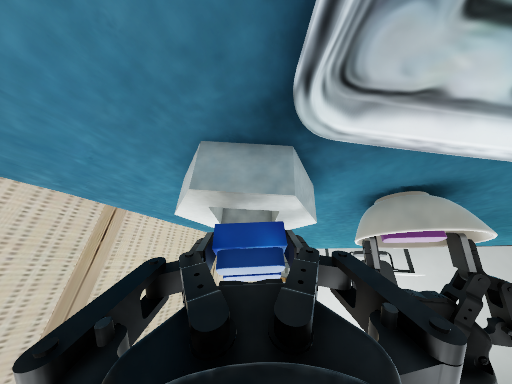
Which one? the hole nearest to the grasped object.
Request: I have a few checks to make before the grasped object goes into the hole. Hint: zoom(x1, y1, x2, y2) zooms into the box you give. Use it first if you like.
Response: zoom(150, 150, 330, 330)
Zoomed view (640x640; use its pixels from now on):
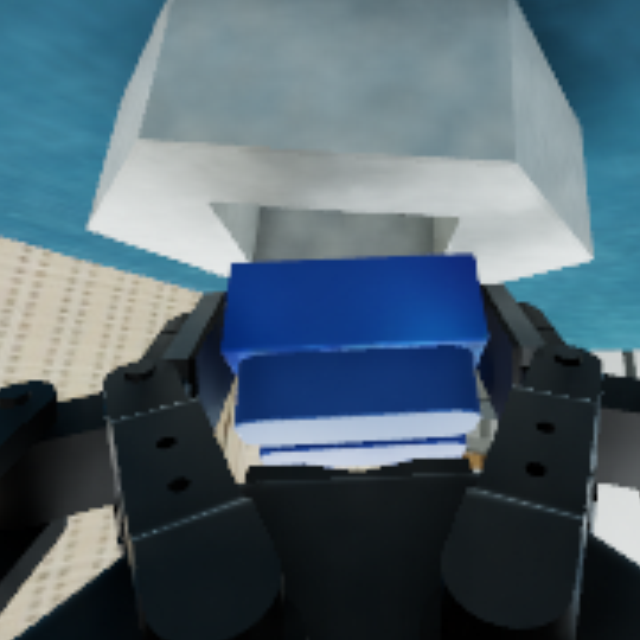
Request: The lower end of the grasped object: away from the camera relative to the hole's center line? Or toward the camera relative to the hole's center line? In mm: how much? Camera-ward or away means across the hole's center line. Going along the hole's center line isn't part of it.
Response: Unclear from this view: somewhere between 3.0 mm toward and 13.0 mm away. I'd look again from closer, or from another side.
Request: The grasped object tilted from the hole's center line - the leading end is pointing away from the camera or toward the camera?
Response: away
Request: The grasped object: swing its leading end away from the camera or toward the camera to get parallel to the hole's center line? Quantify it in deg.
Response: toward, 12°
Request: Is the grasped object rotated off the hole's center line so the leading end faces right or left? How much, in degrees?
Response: left, 5°
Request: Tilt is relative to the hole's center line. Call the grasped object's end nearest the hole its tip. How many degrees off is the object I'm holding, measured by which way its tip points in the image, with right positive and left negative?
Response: -5°
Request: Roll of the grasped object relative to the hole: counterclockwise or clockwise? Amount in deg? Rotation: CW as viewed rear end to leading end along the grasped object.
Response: counterclockwise, 1°
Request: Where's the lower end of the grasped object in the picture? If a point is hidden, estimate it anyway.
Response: (356, 305)
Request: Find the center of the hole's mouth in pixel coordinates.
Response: (338, 245)
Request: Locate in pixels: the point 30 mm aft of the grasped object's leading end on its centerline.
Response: (359, 416)
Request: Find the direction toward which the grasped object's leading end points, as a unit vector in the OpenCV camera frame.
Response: [-0.05, -0.80, 0.60]
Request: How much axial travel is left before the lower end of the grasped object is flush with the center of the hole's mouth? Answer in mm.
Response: 16.9 mm
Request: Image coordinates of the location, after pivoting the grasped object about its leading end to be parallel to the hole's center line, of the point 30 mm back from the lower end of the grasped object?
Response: (348, 419)
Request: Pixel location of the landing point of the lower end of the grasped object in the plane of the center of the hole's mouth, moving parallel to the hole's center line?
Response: (360, 247)
